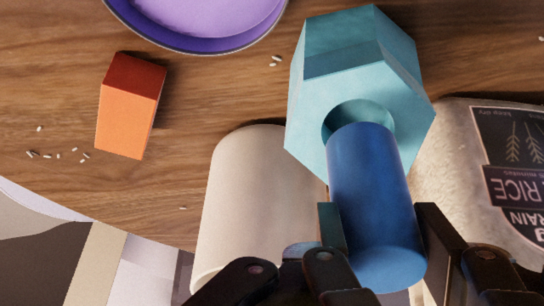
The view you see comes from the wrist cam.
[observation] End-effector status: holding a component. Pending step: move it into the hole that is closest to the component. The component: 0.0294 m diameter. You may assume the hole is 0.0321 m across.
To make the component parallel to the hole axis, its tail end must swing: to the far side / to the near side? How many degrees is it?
13.7° to the near side
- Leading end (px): [360, 147]
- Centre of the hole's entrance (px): [357, 131]
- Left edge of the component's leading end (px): [325, 153]
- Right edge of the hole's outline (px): [394, 125]
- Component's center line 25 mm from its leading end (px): [368, 192]
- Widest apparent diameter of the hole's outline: 74 px
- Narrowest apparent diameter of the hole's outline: 63 px
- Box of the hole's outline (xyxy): [321, 98, 394, 162]
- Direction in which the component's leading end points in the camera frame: [0.01, -0.70, 0.71]
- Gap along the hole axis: 13 mm
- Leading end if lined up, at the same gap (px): [360, 146]
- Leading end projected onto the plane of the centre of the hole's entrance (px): [357, 132]
